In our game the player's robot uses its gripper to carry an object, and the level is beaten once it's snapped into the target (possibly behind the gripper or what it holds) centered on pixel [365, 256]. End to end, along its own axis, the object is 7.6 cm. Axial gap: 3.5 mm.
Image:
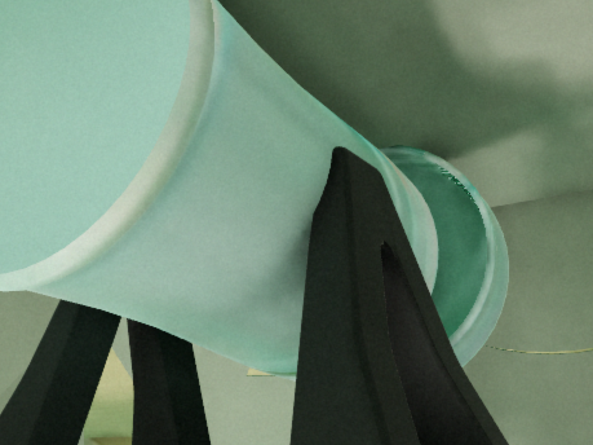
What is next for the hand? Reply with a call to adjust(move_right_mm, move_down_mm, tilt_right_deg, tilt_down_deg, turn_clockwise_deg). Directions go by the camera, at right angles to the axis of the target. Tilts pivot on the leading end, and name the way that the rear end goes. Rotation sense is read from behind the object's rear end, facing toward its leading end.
adjust(7.1, -2.0, 8, -2, 0)
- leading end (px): (326, 265)
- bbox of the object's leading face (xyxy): [229, 156, 438, 384]
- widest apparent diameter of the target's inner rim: 240 px
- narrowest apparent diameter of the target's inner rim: 213 px
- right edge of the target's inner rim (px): (487, 235)
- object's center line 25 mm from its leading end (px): (258, 224)
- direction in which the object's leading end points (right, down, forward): [0.54, 0.35, 0.77]
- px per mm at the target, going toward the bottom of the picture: 4.6
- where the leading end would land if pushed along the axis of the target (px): (332, 271)
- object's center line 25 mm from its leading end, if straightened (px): (274, 216)
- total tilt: 7.8°
